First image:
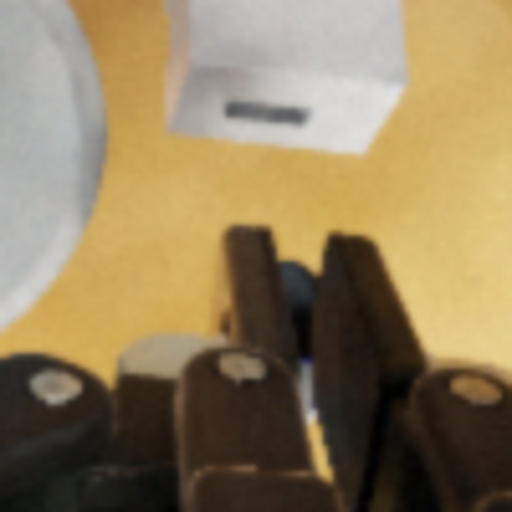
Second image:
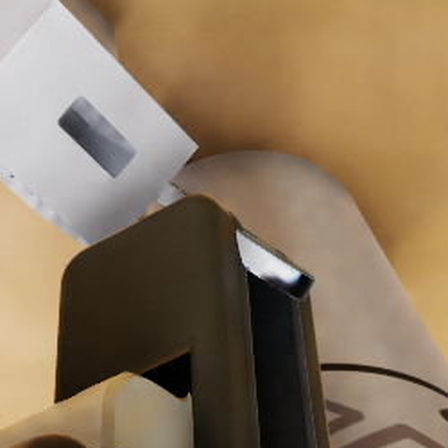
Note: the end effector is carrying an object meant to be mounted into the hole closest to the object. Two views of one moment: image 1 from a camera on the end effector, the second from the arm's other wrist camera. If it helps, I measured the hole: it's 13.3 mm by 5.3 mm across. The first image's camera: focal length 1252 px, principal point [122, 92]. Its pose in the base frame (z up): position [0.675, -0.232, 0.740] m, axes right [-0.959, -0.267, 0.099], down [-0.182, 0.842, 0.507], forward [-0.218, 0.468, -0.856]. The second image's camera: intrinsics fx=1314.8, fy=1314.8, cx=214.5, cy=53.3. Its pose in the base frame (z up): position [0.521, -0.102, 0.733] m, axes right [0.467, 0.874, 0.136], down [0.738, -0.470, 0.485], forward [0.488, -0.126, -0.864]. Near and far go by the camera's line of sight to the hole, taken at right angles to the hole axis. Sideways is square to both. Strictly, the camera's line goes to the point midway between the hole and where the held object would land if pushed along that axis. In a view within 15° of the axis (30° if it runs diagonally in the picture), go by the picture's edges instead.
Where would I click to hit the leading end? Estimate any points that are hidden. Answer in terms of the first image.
[285, 263]
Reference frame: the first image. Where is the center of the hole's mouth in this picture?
[267, 113]
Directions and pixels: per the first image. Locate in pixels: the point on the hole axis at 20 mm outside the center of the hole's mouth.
[269, 230]
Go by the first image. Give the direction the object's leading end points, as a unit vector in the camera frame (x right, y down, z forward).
[0.11, -0.81, 0.58]
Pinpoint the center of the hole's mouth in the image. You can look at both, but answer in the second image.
[98, 137]
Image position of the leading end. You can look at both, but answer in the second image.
[177, 198]
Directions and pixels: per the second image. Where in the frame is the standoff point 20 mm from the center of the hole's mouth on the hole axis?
[171, 177]
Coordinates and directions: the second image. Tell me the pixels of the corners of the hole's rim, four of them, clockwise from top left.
[80, 93], [138, 151], [114, 179], [55, 122]
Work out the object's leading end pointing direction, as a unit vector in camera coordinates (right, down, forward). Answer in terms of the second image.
[-0.55, -0.29, 0.79]
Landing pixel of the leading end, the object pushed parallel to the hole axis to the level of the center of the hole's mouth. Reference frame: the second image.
[80, 143]
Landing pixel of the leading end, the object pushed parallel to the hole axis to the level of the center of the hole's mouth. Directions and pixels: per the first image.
[280, 107]
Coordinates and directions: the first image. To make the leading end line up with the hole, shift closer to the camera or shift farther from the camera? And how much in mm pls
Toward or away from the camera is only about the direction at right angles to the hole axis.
1.9 mm farther
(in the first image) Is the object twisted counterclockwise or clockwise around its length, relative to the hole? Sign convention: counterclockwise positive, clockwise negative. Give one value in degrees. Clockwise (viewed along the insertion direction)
11
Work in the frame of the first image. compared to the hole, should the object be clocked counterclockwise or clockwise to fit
clockwise
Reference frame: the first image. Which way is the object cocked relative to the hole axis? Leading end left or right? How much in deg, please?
3 degrees right
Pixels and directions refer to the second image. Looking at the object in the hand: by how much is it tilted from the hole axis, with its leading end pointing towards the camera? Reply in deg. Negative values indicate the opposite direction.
4
